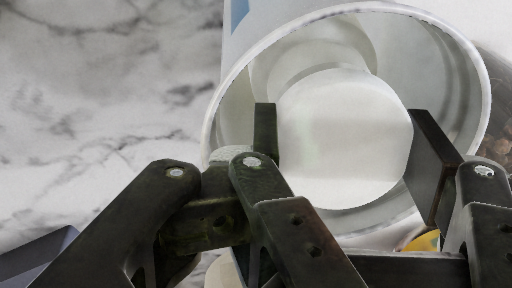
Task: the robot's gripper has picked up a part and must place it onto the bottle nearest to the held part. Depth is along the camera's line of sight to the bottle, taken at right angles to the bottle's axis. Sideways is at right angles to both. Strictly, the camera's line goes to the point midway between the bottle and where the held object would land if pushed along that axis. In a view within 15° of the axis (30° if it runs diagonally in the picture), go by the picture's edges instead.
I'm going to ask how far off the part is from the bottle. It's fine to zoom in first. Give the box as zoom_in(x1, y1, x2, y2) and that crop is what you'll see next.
zoom_in(200, 0, 440, 240)
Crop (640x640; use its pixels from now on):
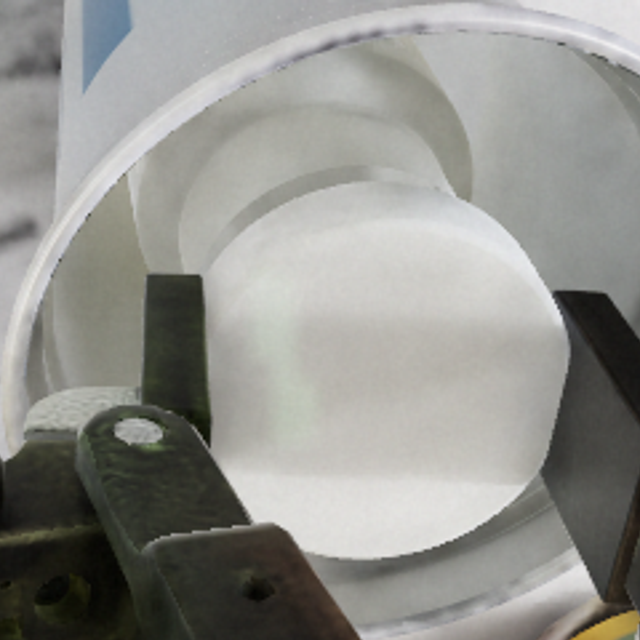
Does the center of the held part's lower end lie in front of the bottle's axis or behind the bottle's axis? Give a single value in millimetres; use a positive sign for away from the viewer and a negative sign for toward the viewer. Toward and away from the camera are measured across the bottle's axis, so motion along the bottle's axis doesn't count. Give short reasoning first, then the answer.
Leading end at [362, 354], bottle at [337, 293]
Gap along the axis ≈ 17.5 mm
Pushed straight on, it lands at [333, 277]
Its miss has a component of 16.5 px toward the viewer
Scale that way ≈ 5.72 px/mm
Offset = 16.5 / 5.72 = 2.9 mm
=> -2.9
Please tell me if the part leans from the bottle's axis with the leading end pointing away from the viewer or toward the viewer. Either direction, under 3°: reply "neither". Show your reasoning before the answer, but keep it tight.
If it were straight, the part would be seen about 40° from end-on
It's seen about 28° from end-on
Its tail end leans 40 - 28 = 12° toward the viewer, so its leading end points away from the viewer
=> Away
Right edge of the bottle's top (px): [478, 240]
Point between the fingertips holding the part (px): [361, 345]
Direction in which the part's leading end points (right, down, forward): [-0.02, -0.47, 0.88]
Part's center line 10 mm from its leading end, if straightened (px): [381, 403]
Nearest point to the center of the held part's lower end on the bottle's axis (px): [365, 371]
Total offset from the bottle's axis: 2.9 mm
